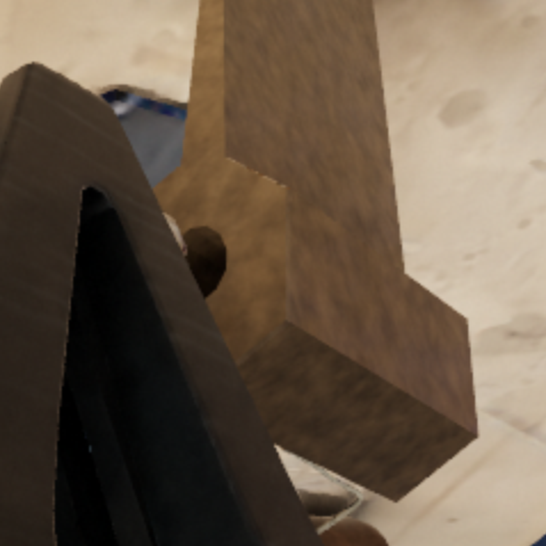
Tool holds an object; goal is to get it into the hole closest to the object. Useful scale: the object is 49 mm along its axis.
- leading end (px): [181, 252]
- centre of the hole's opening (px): [195, 263]
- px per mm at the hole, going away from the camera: 8.0
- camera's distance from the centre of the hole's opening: 12.9 cm
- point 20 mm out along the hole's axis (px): [77, 191]
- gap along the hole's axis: 14 mm
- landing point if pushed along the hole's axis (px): [263, 302]
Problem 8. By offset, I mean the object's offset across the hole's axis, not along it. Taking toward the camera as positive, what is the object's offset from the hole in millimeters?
9 mm
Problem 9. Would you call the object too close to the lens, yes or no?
Yes
